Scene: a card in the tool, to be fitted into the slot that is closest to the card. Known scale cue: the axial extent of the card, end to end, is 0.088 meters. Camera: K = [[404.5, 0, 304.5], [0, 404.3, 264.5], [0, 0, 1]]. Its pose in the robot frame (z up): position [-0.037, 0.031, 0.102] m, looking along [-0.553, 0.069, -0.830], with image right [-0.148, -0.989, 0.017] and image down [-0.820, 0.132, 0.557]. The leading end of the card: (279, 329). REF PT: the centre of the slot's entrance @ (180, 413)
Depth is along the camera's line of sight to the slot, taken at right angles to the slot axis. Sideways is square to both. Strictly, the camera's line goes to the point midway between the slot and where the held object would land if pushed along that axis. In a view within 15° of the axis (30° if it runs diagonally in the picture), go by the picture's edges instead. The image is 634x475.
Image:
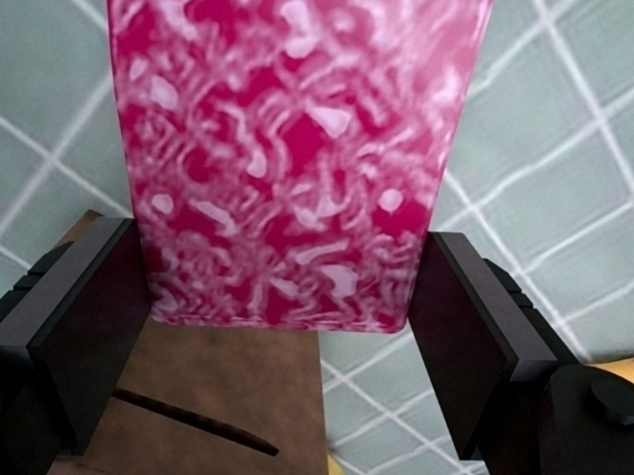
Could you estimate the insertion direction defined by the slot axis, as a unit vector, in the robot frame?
[-0.75, 0.66, 0.00]
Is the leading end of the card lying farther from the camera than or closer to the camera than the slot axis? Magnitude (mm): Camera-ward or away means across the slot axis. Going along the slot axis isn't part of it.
farther, 2.8 mm
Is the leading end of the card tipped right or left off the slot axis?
right
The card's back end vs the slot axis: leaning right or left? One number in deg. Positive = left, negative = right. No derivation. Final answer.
26
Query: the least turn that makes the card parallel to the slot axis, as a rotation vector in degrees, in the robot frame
[-1, -1, -27]
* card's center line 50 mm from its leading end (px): (299, 97)
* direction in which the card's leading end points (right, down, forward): [-0.10, 0.84, 0.53]
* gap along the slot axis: 40.1 mm
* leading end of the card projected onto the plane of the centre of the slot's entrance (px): (204, 421)
